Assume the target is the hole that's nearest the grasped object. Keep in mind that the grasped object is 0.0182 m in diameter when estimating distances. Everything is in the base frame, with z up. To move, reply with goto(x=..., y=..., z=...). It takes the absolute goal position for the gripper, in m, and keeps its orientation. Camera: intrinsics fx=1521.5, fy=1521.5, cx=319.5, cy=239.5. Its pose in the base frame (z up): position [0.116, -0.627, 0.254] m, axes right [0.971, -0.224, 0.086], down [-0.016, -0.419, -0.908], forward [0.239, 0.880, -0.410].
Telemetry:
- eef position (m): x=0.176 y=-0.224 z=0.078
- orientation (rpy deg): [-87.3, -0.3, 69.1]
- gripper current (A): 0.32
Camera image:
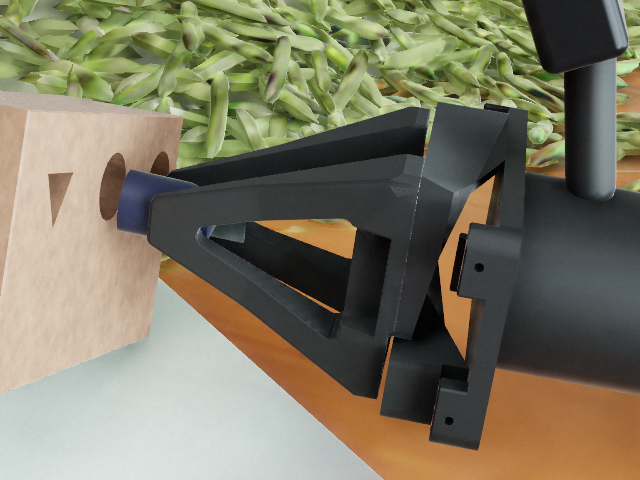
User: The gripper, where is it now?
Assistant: x=0.176 y=-0.224 z=0.078
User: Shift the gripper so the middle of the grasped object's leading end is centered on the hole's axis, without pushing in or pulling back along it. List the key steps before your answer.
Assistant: Now at x=0.176 y=-0.224 z=0.078
Move by x=0.001 y=0.001 z=0.003
x: 0.176 + 0.001 = 0.177
y: -0.224 + 0.001 = -0.223
z: 0.078 + 0.003 = 0.081
Answer: goto(x=0.177, y=-0.223, z=0.081)
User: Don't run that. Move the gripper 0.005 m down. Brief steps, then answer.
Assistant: Now at x=0.176 y=-0.224 z=0.078
Move by x=0.000 y=0.000 z=-0.005
x: 0.176 + 0.000 = 0.176
y: -0.224 + 0.000 = -0.224
z: 0.078 - 0.005 = 0.073
Answer: goto(x=0.176, y=-0.224, z=0.073)
